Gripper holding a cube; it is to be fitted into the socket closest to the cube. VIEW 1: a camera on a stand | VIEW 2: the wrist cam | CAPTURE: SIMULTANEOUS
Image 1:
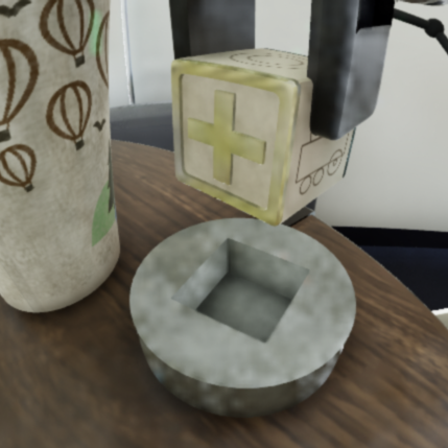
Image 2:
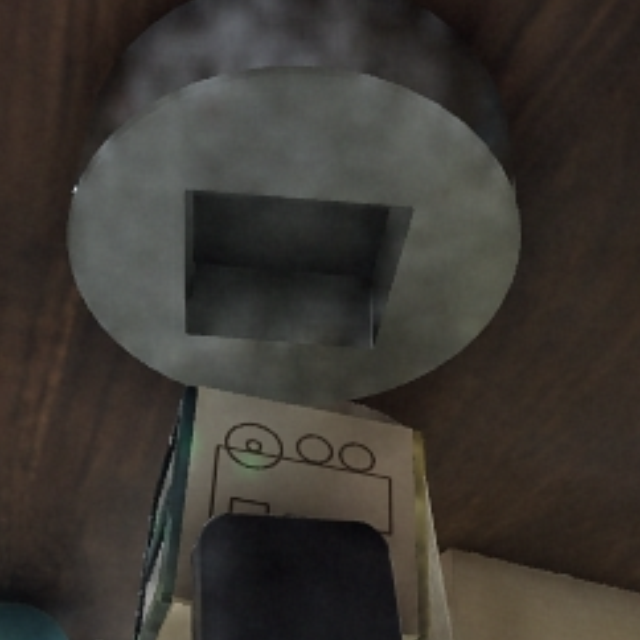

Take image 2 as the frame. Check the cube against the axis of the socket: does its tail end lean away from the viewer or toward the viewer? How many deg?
0.7° toward

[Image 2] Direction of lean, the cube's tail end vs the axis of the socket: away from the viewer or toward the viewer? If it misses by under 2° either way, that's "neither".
neither

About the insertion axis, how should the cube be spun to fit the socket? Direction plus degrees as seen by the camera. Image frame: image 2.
CCW 10.1°

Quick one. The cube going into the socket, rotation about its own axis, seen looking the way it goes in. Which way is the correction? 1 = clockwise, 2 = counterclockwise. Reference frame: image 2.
2

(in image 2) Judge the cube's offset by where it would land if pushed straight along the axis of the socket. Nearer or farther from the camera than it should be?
nearer

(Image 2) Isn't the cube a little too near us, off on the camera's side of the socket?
Yes

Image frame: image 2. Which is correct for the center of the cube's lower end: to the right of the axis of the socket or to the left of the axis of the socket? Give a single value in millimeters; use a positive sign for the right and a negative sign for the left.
-0.4
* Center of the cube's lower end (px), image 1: (263, 177)
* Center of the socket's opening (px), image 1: (243, 283)
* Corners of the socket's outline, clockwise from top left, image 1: (227, 237), (310, 269), (265, 343), (170, 298)
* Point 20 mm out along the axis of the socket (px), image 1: (246, 233)
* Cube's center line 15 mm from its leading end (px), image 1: (269, 120)
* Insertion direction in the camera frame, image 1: [-0.05, 0.66, 0.75]
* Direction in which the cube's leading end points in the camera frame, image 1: [-0.06, 0.66, 0.75]
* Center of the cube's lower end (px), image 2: (277, 464)
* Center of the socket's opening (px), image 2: (288, 277)
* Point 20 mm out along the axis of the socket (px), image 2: (283, 374)
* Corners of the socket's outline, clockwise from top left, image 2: (184, 189), (415, 207), (372, 349), (185, 334)
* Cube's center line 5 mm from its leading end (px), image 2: (275, 494)
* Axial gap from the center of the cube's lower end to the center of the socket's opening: 38.4 mm
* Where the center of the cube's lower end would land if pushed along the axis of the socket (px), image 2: (286, 262)
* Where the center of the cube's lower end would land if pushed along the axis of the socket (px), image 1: (254, 286)

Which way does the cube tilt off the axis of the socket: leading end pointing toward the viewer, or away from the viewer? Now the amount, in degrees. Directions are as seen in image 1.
0.3° toward
